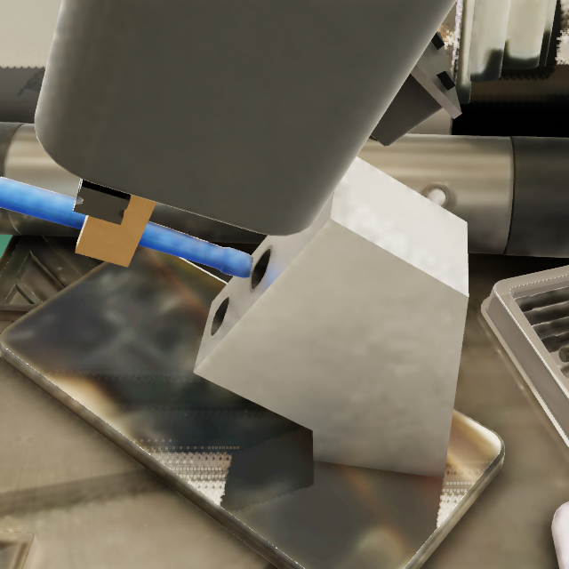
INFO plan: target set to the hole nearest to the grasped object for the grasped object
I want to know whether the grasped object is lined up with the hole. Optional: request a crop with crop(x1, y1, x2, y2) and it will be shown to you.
crop(150, 200, 290, 340)
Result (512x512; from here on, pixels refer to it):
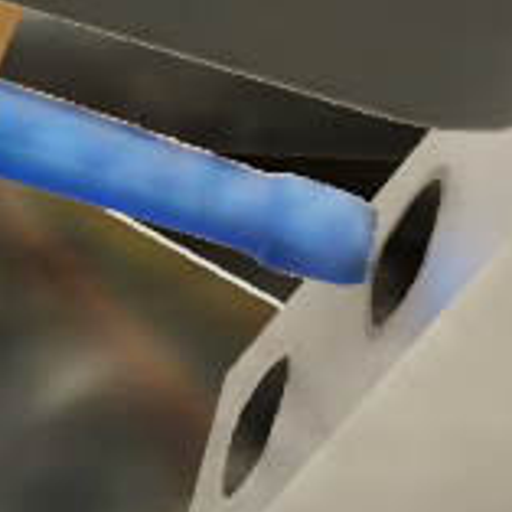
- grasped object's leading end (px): (377, 249)
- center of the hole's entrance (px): (403, 255)
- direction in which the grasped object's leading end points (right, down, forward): [0.91, 0.27, 0.31]
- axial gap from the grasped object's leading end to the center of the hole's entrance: 2 mm
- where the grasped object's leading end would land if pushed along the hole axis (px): (400, 261)
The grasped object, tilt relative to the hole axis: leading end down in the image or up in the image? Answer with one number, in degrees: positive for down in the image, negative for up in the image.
-11
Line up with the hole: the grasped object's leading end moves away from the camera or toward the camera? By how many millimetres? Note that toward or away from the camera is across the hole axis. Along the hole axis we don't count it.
0 mm
